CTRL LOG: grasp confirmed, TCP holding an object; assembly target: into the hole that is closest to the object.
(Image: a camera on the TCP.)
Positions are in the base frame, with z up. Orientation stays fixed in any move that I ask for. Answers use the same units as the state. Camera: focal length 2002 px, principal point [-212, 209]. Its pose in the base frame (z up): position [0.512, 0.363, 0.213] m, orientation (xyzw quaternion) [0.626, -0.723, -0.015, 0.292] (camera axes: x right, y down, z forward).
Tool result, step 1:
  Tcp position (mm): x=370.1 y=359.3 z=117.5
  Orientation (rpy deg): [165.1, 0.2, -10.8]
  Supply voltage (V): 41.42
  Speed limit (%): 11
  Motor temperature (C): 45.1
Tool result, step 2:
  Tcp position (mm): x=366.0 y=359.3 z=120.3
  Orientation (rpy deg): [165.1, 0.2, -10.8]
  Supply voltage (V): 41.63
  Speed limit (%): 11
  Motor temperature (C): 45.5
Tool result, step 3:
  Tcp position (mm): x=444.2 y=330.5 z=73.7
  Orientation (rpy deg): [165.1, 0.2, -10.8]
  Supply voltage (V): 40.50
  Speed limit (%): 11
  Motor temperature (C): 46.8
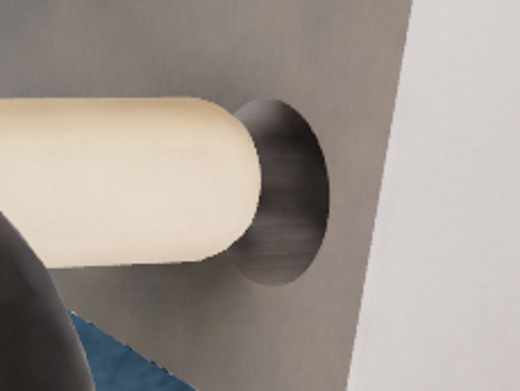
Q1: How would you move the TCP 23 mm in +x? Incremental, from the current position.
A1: x=23.0 y=0.0 z=0.0

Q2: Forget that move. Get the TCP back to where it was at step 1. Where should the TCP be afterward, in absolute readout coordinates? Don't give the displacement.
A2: x=370.1 y=359.3 z=117.5

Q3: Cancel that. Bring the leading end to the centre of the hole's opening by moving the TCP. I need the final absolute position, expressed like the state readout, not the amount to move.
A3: x=442.4 y=327.4 z=74.7
